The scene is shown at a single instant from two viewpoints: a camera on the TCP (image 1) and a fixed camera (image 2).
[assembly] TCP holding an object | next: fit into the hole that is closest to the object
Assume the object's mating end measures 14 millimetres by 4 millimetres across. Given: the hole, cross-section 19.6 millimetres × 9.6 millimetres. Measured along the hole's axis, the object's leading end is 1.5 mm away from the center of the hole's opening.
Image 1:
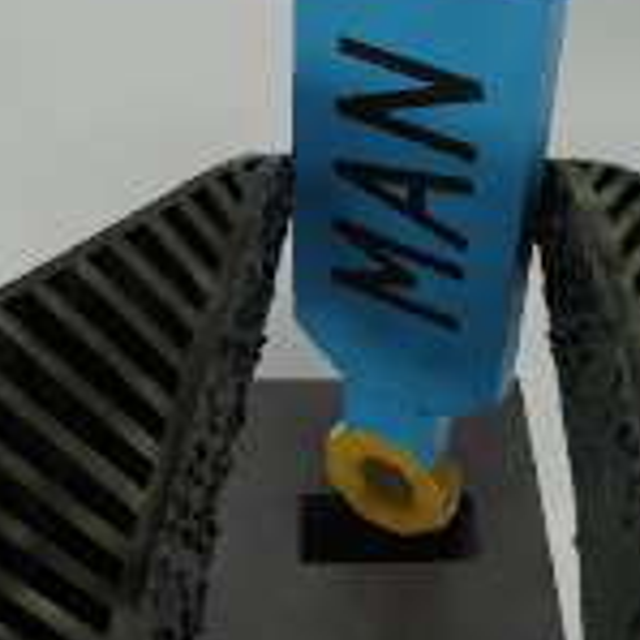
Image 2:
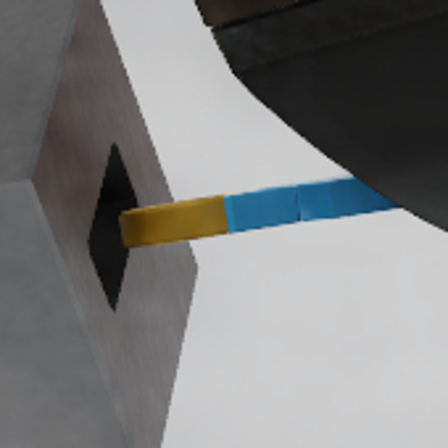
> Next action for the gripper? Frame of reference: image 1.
Twist the object 33° counterclockwise, as seen from its tail end. Then slide it straight in.
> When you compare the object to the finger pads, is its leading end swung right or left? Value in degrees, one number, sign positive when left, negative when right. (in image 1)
0
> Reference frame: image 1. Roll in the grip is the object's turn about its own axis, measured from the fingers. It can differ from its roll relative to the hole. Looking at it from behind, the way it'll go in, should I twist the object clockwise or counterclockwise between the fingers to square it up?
counterclockwise
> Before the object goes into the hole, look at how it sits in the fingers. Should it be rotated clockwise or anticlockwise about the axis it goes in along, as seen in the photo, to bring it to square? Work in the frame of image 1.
It should be rotated anticlockwise.
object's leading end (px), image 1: (389, 515)
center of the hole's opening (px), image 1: (386, 527)
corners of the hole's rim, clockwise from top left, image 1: (294, 494), (471, 491), (480, 560), (296, 564)
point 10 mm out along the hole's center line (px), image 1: (390, 469)
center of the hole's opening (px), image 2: (113, 225)
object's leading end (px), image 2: (128, 229)
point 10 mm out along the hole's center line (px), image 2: (203, 210)
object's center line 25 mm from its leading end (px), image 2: (354, 193)
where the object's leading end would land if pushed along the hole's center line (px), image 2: (115, 231)
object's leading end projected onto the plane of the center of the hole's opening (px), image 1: (389, 523)
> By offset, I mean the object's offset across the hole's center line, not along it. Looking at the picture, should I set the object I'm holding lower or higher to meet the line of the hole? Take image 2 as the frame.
higher
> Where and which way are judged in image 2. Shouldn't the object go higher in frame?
Yes
